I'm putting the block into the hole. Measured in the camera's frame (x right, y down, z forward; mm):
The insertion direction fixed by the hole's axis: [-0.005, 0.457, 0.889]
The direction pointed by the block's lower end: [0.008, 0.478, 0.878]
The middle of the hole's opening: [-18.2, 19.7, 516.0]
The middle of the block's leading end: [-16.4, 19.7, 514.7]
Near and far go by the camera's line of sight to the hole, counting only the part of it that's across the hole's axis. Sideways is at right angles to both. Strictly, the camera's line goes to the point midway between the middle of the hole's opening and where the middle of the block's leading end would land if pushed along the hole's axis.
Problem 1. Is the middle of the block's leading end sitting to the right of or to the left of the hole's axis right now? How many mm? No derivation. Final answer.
right, 1.7 mm
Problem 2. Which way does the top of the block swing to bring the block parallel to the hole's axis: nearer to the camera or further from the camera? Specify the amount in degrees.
nearer, 1°
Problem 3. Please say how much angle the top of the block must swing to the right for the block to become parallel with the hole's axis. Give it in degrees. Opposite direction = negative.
+1
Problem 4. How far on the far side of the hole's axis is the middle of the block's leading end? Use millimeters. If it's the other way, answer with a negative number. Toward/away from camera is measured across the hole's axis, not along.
-0.8
